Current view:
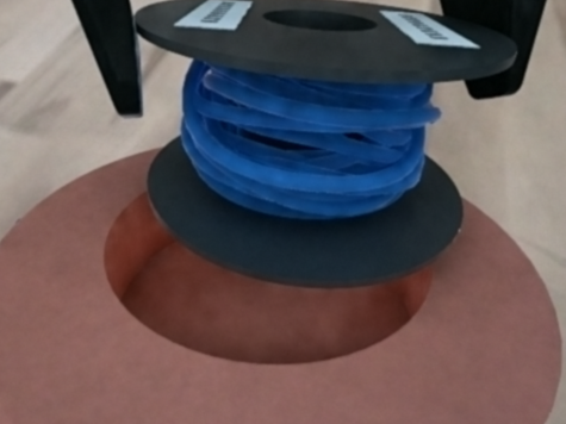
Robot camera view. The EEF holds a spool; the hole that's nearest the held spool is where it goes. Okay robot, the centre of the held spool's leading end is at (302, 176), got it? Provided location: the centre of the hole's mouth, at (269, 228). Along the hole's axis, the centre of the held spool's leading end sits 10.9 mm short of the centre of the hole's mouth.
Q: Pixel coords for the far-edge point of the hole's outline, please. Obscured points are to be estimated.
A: (278, 162)
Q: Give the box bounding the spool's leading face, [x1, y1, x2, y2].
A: [147, 118, 461, 288]
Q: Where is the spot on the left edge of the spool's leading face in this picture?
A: (155, 162)
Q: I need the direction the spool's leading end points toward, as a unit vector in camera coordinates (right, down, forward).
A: [-0.06, 0.90, 0.44]
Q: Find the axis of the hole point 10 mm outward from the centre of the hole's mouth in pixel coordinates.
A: (271, 191)
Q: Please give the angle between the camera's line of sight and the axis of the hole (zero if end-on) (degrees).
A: 56 deg
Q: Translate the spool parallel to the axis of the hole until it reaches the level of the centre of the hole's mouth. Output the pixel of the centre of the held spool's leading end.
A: (298, 215)
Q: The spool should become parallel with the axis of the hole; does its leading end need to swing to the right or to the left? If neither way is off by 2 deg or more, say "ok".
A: ok
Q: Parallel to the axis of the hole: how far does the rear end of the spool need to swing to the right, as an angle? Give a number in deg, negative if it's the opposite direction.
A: -1
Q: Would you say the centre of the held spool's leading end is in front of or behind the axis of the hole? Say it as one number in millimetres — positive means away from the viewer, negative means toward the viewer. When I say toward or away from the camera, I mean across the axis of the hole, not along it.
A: 6.9
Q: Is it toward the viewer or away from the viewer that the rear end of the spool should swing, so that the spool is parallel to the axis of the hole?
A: Away
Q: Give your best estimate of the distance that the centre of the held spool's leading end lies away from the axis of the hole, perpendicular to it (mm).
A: 9.7 mm
